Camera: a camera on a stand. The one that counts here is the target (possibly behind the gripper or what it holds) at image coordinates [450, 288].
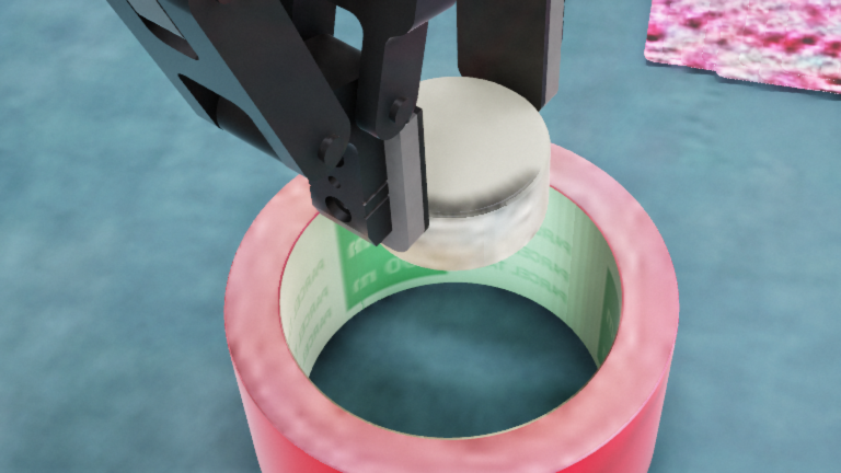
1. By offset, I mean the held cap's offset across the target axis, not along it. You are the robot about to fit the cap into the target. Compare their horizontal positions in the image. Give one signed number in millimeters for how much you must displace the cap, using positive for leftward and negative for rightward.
+1.6 mm
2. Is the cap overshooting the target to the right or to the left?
right
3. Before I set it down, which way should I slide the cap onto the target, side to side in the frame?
Left
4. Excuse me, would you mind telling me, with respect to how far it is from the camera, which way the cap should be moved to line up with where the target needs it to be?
Nearer the camera
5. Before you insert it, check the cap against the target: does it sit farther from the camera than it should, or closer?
Farther
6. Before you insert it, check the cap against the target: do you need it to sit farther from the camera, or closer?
Closer
